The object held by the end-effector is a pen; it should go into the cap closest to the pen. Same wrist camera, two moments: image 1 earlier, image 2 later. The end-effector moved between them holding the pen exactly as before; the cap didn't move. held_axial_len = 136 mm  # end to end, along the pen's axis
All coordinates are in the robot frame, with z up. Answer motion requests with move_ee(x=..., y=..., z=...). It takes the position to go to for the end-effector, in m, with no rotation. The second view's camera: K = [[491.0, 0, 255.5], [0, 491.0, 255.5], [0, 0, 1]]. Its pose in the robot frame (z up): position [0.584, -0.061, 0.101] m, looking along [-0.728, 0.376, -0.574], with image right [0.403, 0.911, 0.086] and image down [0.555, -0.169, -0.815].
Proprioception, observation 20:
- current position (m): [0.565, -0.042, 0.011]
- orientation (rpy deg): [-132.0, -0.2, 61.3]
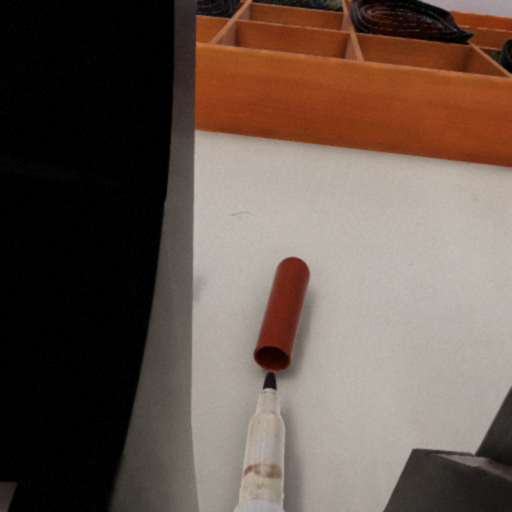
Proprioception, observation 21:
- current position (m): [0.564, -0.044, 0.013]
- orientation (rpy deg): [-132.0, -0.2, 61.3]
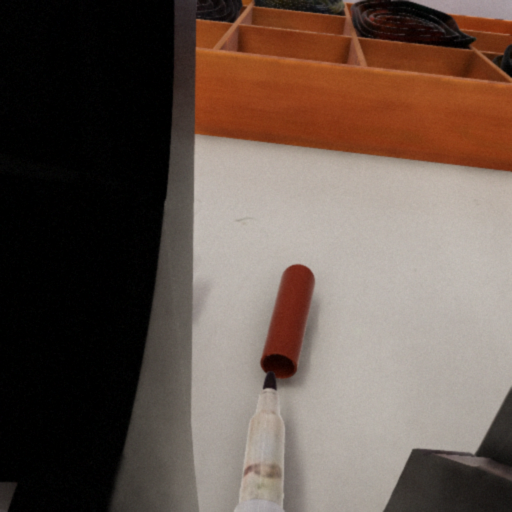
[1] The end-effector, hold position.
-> move_ee(x=0.564, y=-0.044, z=0.013)
